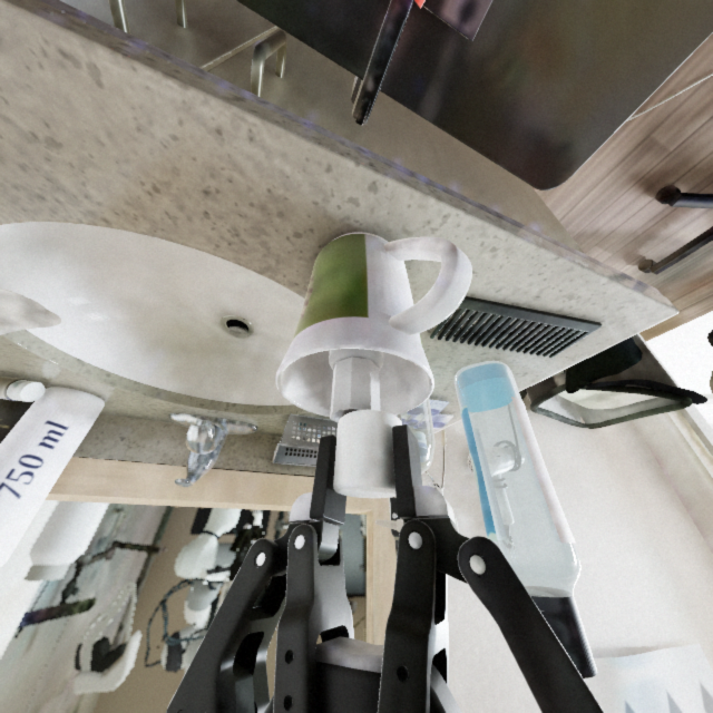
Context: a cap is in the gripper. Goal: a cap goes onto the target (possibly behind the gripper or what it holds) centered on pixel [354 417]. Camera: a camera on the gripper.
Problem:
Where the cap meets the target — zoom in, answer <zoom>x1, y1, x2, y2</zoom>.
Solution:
<zoom>300, 370, 470, 540</zoom>
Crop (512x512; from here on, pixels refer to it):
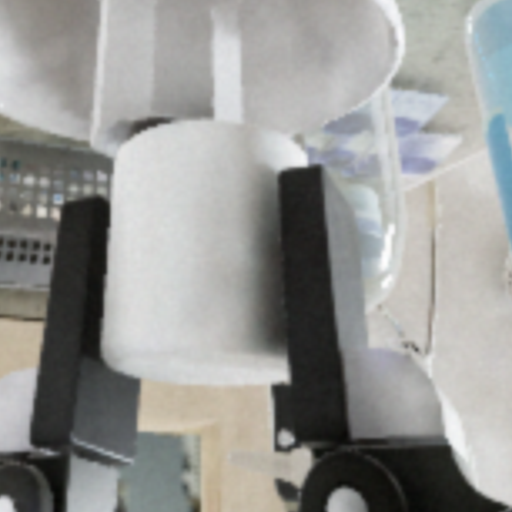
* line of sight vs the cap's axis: 67 degrees
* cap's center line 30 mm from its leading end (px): [210, 340]

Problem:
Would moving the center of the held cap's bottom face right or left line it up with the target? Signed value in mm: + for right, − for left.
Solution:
-8.4
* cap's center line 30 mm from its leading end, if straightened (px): [213, 341]

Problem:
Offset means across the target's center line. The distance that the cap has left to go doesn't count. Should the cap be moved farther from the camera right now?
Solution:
Yes

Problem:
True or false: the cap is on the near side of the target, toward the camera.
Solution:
True
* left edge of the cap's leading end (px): [116, 154]
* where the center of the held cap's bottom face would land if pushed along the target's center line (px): [210, 135]
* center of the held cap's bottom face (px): [211, 157]
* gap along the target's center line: 4.2 mm

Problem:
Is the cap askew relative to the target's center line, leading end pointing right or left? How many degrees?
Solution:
right, 1 degree

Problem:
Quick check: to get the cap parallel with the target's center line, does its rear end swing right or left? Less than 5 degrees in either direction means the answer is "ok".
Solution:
ok
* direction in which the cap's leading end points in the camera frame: [0.04, -0.80, 0.60]

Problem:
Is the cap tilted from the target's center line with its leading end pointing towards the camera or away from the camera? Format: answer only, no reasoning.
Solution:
away

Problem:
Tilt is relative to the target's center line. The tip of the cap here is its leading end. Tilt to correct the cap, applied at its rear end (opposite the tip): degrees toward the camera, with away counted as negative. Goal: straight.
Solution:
-3°
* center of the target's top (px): [165, 143]
